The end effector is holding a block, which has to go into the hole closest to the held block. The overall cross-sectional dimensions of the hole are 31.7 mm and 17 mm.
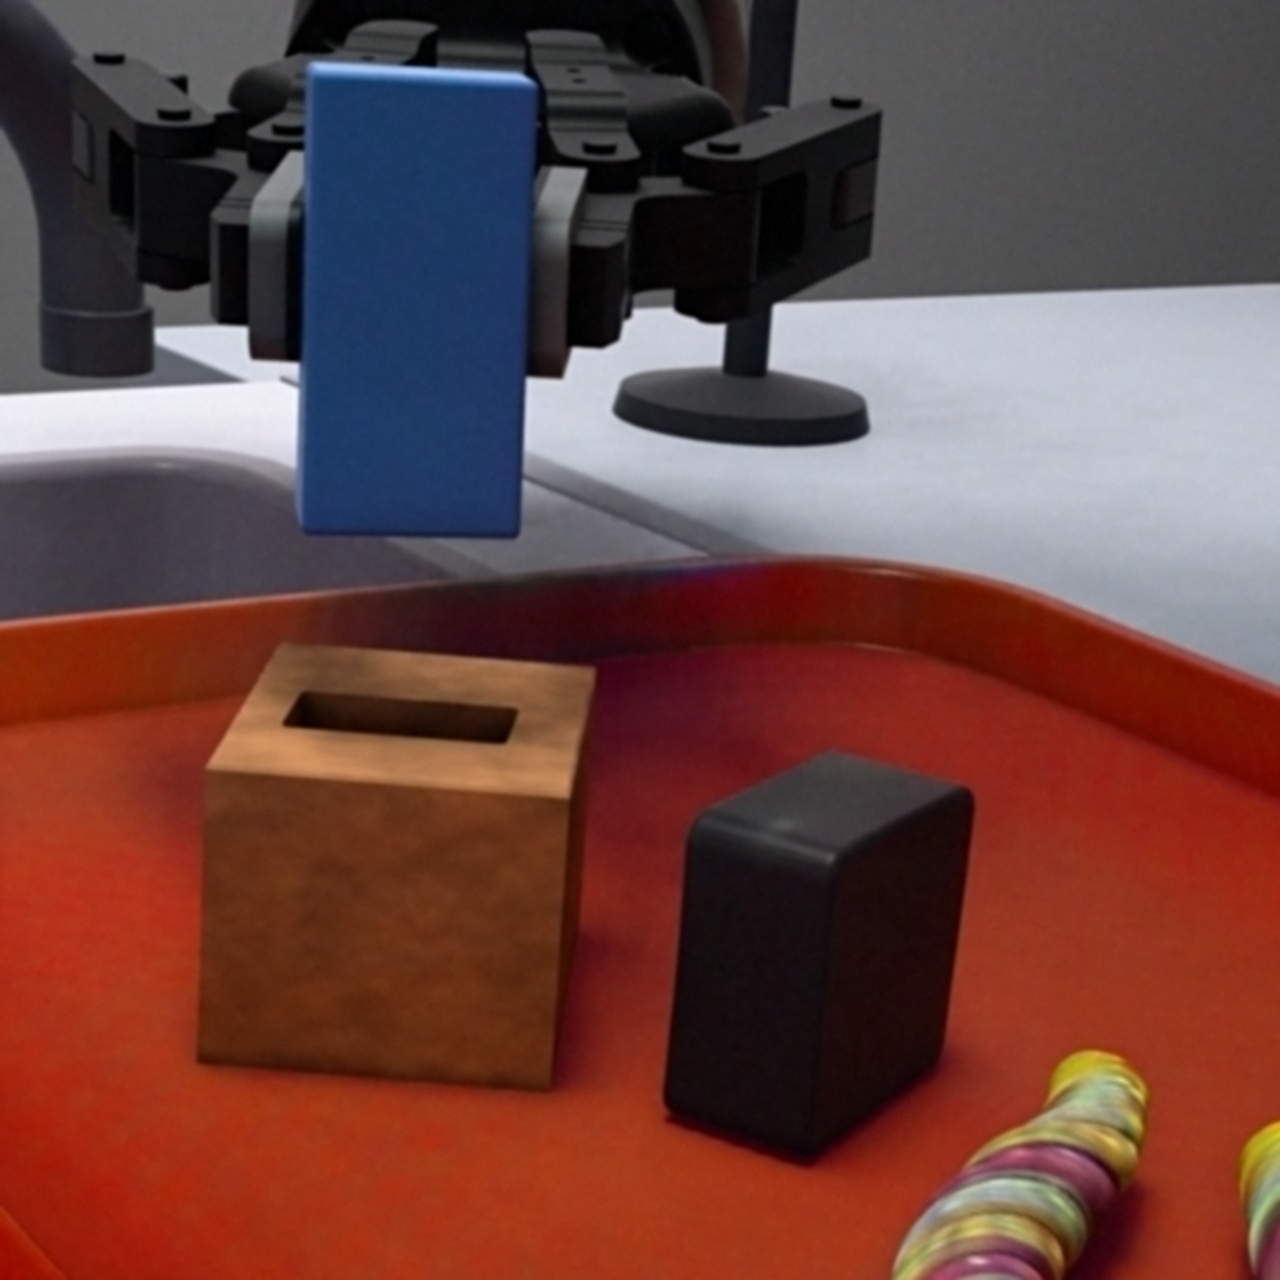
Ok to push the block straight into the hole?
No. Roll the block 14 degrees clockwise, as seen from its top. Move the block 6 mm farther from the camera. Then slide it straight in.

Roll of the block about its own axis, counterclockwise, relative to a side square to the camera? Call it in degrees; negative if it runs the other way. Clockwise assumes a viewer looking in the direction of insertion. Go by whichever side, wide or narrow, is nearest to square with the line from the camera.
7

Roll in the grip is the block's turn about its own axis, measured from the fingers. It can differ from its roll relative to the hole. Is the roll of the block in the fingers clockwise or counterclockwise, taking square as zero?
Counterclockwise
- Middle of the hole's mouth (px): (402, 717)
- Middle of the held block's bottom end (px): (407, 525)
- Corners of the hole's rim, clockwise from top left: (300, 690), (519, 708), (508, 745), (280, 726)
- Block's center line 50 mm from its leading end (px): (424, 155)
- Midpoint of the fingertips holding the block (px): (411, 284)
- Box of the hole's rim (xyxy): [280, 690, 519, 745]
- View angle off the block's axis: 76 degrees
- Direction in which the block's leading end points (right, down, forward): [-0.07, 0.96, 0.28]
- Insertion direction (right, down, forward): [-0.07, 0.96, 0.28]
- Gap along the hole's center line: 29 mm
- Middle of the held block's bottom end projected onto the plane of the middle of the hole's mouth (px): (397, 729)
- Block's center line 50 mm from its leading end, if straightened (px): (424, 155)
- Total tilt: 0 degrees
